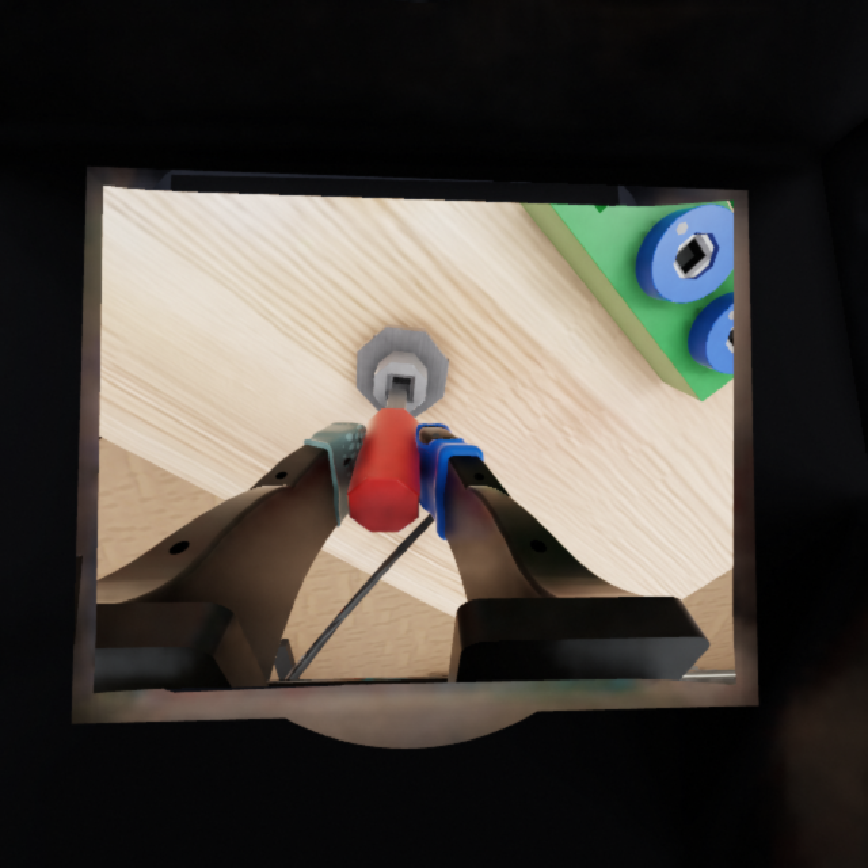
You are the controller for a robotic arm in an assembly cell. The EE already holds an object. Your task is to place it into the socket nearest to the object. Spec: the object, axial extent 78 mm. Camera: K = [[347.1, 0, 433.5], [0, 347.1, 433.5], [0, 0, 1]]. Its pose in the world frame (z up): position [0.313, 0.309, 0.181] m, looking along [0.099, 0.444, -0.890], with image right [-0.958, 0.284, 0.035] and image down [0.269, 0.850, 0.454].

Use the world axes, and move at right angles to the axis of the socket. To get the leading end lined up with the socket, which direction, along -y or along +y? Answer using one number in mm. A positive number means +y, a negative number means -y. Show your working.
Move right ≈ 0.3 mm, along [-0.89, 0.46, 0.00]
Move to the far side ≈ -3.3 mm, along [0.46, 0.89, 0.00]
y: 0.3 × 0.46 + -3.3 × 0.89 = -2.8 mm
Answer: -2.8
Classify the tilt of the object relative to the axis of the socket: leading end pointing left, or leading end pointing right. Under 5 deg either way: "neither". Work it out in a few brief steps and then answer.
Leading end at (398, 395)
50 mm back along its center line: (390, 452)
If it were straight, that would be at (389, 449)
The difference has a component of 1.7 px right
At about 3.02 px/mm, that's 1.7 / 3.02 = 0.6 mm
Its rear end leans asin(0.6 / 50) = 1° that way, so its leading end points left
Answer: neither
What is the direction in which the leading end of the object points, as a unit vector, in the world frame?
[0.00, -0.03, -1.00]
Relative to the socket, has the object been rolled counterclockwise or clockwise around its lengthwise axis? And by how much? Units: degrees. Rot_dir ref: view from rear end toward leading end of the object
5 deg counterclockwise
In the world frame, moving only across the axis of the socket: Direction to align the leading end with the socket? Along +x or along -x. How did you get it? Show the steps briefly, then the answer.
Move right ≈ 0.3 mm, along [-0.89, 0.46, 0.00]
Move to the far side ≈ -3.3 mm, along [0.46, 0.89, 0.00]
x: 0.3 × -0.89 + -3.3 × 0.46 = -1.8 mm
Answer: -x
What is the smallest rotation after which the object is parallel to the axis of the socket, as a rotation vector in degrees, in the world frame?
[2, 0, 0]
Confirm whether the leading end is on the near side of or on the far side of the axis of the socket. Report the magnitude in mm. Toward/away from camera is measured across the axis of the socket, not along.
3.3 mm to the far side
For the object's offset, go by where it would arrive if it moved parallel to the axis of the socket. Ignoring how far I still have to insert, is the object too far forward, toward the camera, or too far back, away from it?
It's too far back.
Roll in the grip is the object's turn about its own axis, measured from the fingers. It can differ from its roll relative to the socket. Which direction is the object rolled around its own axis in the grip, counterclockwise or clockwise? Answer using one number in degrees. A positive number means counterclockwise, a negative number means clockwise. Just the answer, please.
0
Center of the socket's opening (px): (399, 388)
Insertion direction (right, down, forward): [-0.04, -0.45, 0.89]
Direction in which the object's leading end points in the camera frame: [-0.04, -0.48, 0.88]
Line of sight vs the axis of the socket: 20 deg
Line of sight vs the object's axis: 22 deg
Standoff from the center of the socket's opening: 1.2 mm
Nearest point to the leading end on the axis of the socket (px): (399, 389)
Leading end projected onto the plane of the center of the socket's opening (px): (398, 394)
